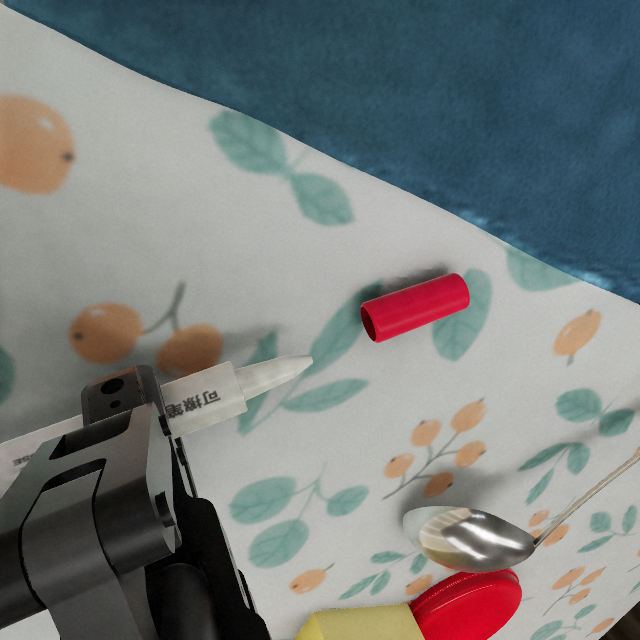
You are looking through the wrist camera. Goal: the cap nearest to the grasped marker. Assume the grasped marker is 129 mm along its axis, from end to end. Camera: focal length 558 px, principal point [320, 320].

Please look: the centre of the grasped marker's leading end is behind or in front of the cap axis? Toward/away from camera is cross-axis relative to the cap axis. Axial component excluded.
In front
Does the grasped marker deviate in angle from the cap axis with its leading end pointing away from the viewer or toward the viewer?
Away
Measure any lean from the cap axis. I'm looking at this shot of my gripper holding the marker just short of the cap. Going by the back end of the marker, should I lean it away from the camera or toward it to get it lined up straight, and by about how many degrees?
Away from the camera, 3°
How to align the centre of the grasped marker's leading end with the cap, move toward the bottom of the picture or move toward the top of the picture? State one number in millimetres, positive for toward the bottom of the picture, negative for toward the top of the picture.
-4.5
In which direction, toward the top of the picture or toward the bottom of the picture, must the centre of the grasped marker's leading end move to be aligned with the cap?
Up
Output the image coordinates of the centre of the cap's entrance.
[368, 323]
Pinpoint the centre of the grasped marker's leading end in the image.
[311, 358]
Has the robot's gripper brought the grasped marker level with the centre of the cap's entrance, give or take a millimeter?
No
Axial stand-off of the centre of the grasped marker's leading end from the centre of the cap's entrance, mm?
24.5 mm
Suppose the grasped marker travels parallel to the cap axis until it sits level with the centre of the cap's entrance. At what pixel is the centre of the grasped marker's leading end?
[377, 334]
